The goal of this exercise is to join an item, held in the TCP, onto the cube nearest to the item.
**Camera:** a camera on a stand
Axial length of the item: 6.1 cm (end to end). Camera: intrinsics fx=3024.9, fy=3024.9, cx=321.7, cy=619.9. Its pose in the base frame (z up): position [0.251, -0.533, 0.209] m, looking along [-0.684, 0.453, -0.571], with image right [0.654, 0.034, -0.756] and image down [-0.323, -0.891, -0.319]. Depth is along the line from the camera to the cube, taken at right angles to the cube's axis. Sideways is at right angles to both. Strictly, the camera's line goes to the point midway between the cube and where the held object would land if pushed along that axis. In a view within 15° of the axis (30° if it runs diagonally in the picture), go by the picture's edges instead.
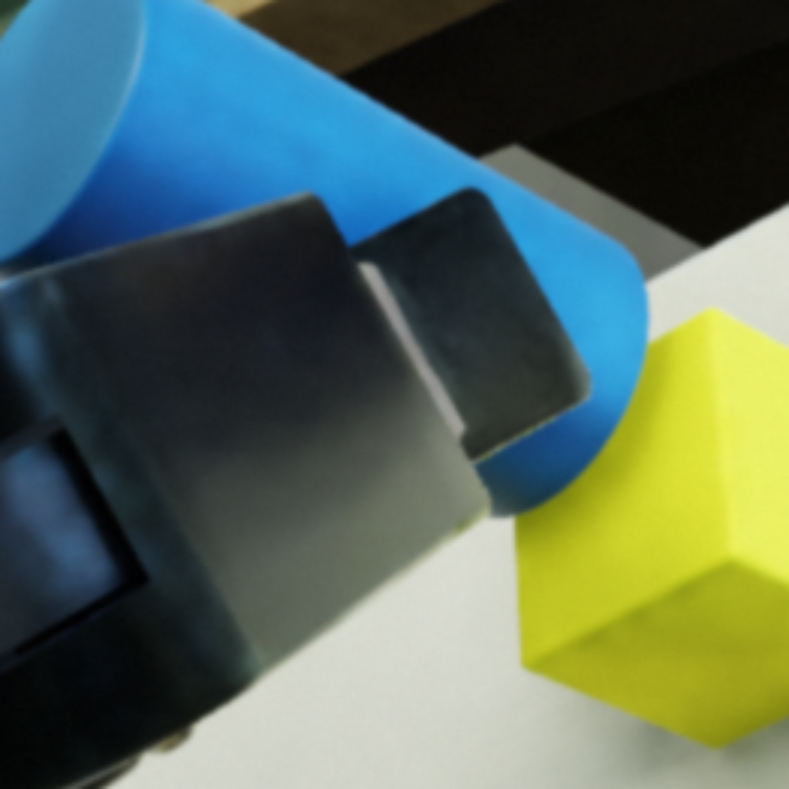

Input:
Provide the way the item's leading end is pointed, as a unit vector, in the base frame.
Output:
[0.00, -0.02, -1.00]
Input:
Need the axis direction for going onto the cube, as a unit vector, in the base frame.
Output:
[0.00, 0.00, -1.00]
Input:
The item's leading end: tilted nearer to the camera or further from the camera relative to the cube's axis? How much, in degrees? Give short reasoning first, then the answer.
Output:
If it were straight, the item would be seen about 53° from end-on
It's seen about 54° from end-on
Its tail end leans 54 - 53 = 1° further from the camera, so its leading end points nearer to the camera
So: 1° nearer
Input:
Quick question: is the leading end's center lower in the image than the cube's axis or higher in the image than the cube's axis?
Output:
higher
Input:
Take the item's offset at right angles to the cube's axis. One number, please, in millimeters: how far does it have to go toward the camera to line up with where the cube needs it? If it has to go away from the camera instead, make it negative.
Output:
+13.9 mm
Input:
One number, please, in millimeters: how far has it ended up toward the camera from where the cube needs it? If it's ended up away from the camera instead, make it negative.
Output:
-13.9 mm
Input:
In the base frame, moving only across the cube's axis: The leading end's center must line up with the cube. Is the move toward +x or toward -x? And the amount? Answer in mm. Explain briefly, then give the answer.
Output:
Move toward the bottom of the picture ≈ 6.3 mm, along [-0.64, -0.77, 0.00]
Move further from the camera ≈ -13.9 mm, along [-0.77, 0.64, 0.00]
x: 6.3 × -0.64 + -13.9 × -0.77 = 6.7 mm
So: 6.7 mm +x
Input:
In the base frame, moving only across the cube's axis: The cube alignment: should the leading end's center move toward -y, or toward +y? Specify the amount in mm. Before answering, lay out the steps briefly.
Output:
Move toward the bottom of the picture ≈ 6.3 mm, along [-0.64, -0.77, 0.00]
Move further from the camera ≈ -13.9 mm, along [-0.77, 0.64, 0.00]
y: 6.3 × -0.77 + -13.9 × 0.64 = -13.7 mm
So: 13.7 mm -y
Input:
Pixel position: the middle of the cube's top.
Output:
(612, 486)
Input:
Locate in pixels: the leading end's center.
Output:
(541, 377)
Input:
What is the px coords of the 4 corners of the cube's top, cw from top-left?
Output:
(504, 423), (712, 298), (734, 557), (514, 671)
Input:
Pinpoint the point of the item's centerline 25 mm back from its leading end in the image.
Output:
(350, 274)
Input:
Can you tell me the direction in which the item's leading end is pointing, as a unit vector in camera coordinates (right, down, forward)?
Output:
[0.76, 0.34, 0.56]
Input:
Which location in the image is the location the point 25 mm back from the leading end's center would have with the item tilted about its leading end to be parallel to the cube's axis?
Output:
(349, 280)
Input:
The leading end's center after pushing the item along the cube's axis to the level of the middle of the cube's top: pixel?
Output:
(562, 388)
